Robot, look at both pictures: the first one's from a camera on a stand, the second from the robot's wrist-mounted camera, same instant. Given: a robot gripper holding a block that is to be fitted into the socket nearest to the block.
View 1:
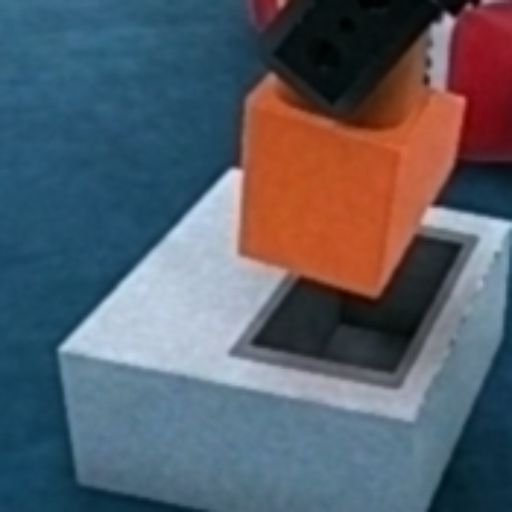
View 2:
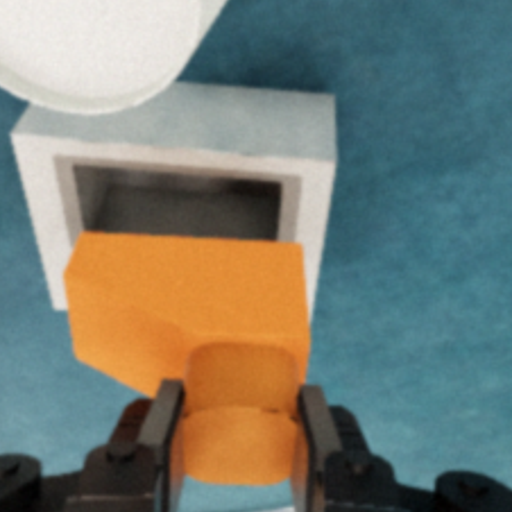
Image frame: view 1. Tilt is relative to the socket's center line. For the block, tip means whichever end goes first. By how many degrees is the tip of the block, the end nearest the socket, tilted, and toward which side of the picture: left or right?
5.7° to the left
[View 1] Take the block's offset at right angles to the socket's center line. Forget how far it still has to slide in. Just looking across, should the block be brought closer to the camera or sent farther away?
farther away
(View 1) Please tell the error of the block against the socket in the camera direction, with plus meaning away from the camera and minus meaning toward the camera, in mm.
-8 mm
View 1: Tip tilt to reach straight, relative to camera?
5.6° toward the camera.
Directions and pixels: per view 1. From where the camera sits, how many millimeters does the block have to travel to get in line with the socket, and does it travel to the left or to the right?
3 mm, to the right
